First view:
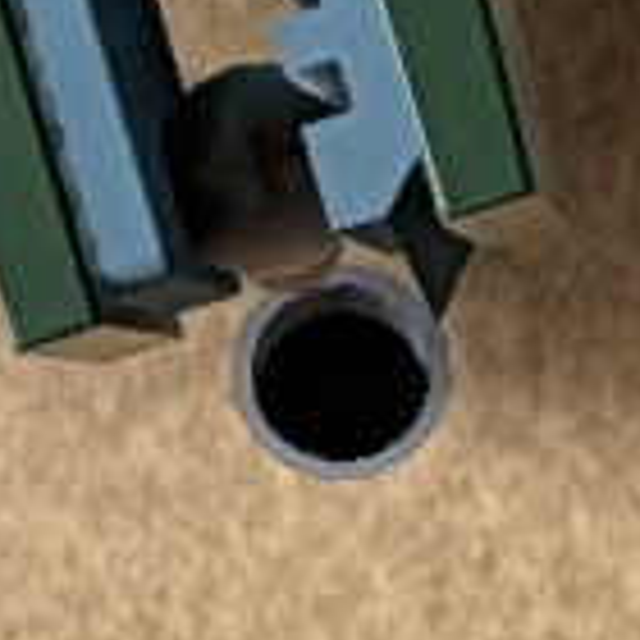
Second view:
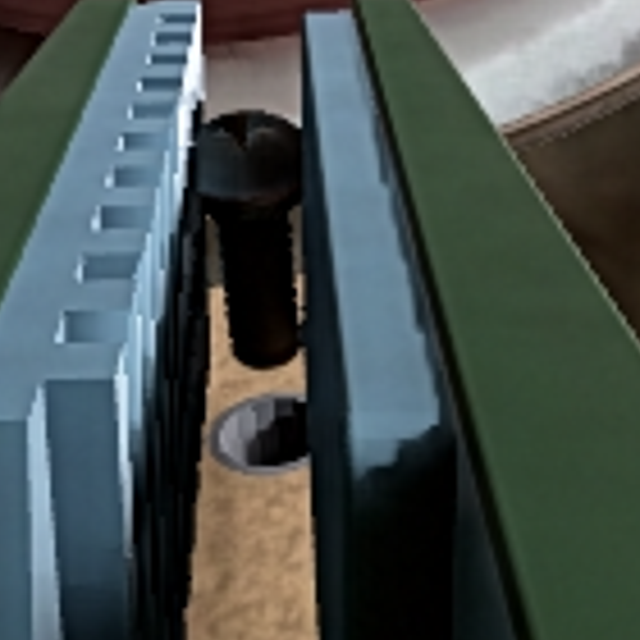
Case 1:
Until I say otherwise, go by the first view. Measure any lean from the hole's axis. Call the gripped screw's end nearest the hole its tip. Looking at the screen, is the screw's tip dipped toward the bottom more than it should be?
Yes
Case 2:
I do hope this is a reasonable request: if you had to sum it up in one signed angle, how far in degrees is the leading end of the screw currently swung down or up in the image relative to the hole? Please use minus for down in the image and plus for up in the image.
-4°
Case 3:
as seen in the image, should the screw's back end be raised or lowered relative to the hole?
it should be lowered.
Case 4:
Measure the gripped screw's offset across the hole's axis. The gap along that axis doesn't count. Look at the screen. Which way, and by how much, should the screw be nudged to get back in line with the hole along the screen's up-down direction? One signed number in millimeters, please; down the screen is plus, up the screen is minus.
+4.3 mm
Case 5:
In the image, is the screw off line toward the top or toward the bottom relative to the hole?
Toward the top
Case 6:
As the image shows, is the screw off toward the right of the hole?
No
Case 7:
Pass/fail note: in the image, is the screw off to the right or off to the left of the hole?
Off to the left
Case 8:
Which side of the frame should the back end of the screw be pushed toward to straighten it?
Right
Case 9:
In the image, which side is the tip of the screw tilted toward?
Right
